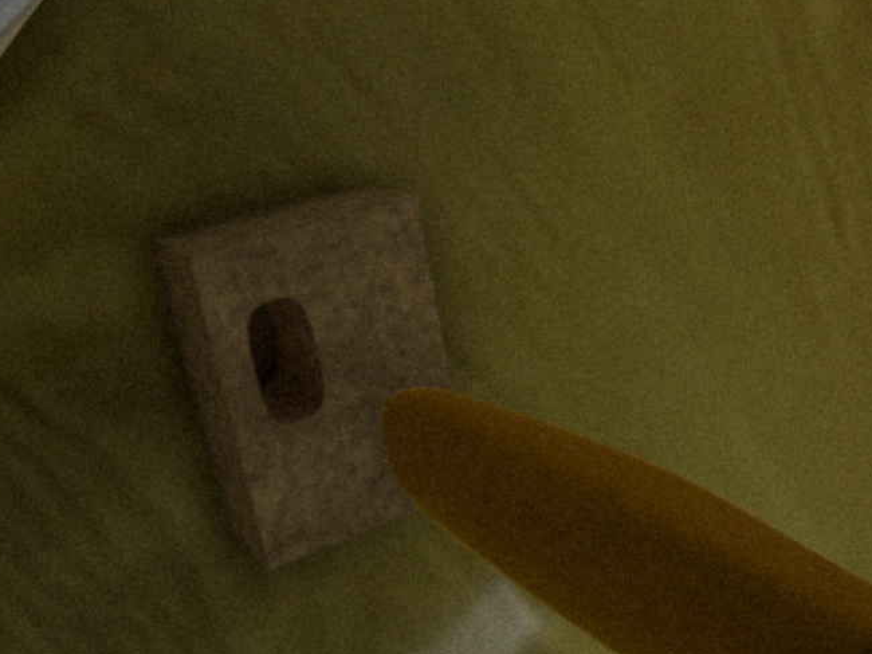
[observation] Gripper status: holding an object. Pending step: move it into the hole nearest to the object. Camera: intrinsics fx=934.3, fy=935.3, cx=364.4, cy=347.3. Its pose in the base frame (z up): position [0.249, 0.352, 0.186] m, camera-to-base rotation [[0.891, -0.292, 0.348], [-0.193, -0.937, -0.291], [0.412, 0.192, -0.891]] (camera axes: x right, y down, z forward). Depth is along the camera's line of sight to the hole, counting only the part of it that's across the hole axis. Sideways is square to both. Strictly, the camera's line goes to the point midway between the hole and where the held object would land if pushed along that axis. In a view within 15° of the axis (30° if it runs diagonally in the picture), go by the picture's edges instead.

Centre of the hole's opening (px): (286, 361)
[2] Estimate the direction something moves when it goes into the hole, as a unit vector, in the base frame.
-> [0.00, 0.00, -1.00]
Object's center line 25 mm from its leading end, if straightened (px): (484, 486)
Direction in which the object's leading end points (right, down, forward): [-0.55, -0.24, 0.80]
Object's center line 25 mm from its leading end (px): (511, 493)
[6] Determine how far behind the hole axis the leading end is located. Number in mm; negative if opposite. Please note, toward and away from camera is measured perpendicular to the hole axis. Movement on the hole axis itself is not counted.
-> 4.5
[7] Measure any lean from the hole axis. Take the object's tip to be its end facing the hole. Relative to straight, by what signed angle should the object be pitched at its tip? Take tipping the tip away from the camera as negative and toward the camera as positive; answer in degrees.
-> -10°
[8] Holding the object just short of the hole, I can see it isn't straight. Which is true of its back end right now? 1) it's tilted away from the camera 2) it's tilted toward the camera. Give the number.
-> 1
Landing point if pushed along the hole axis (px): (305, 376)
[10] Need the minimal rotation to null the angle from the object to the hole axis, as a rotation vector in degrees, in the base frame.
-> [-6, -8, 0]
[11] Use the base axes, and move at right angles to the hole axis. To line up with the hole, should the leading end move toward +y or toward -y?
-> +y
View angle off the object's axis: 41°
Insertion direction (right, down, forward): [-0.41, -0.19, 0.89]
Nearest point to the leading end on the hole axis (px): (371, 413)
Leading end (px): (392, 430)
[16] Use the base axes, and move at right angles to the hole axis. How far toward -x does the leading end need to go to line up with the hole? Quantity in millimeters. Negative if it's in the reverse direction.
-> 2.7
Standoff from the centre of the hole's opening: 35.2 mm
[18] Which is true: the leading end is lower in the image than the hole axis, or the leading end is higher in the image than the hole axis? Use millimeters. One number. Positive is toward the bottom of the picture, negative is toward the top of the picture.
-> 0.4
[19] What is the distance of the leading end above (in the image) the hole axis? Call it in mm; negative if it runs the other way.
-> -0.4
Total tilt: 10°
